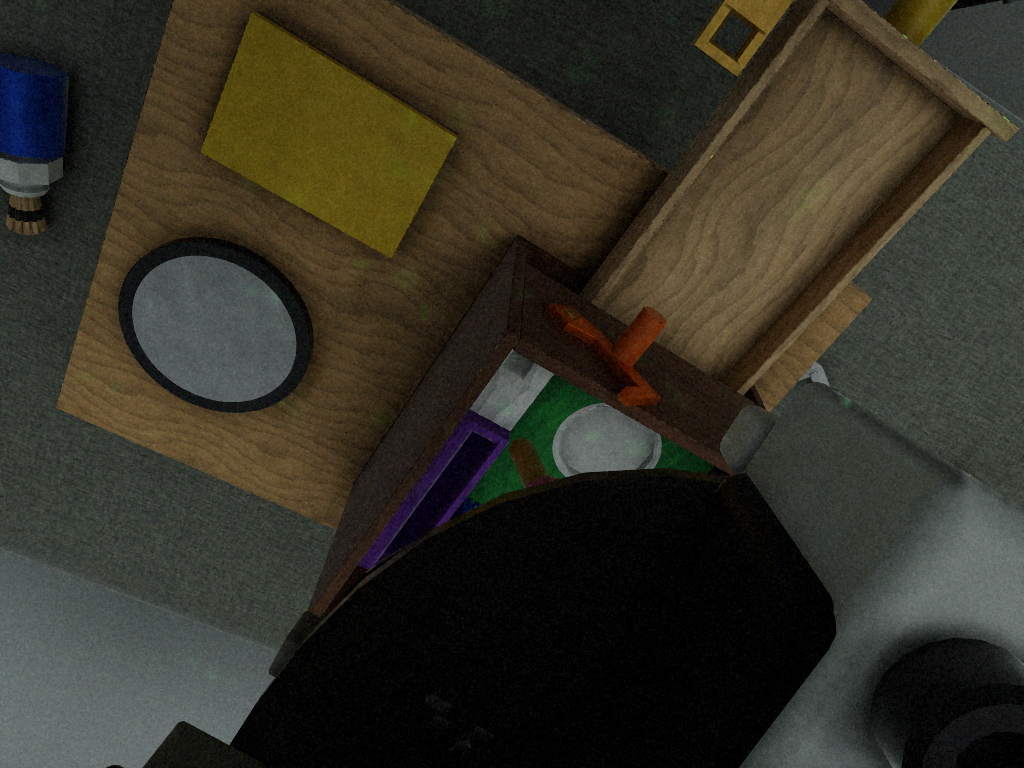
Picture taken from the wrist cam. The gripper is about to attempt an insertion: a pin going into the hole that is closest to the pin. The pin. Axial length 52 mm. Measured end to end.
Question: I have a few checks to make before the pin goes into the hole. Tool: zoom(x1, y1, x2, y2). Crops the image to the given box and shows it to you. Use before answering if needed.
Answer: zoom(390, 300, 670, 580)
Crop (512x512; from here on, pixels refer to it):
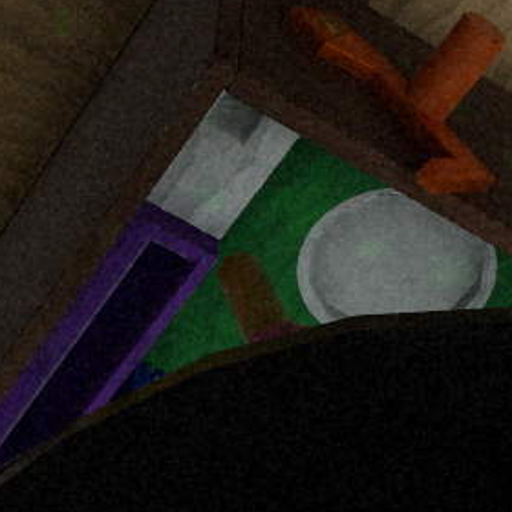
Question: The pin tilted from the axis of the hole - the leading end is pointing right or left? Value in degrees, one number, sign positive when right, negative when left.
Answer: -13
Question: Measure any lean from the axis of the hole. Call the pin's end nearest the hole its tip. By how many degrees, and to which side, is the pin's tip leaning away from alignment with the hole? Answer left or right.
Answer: 13 degrees, left
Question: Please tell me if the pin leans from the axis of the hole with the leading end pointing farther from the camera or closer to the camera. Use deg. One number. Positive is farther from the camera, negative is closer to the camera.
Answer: 11
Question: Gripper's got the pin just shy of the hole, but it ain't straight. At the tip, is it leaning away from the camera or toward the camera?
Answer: Away
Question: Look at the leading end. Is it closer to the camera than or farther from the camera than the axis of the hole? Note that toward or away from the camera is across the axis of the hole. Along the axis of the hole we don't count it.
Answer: Closer
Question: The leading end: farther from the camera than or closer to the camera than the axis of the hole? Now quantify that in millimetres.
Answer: 5.6 mm closer
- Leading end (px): (235, 263)
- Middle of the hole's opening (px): (234, 115)
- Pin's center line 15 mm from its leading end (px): (257, 311)
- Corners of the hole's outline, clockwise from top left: (226, 86), (266, 109), (241, 143), (201, 121)
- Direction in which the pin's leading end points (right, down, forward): [-0.19, -0.34, 0.92]
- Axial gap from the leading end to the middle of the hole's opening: 52.7 mm
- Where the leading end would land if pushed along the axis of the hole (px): (245, 88)
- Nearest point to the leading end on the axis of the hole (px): (221, 294)
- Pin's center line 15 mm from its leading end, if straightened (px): (231, 330)
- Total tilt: 17 degrees
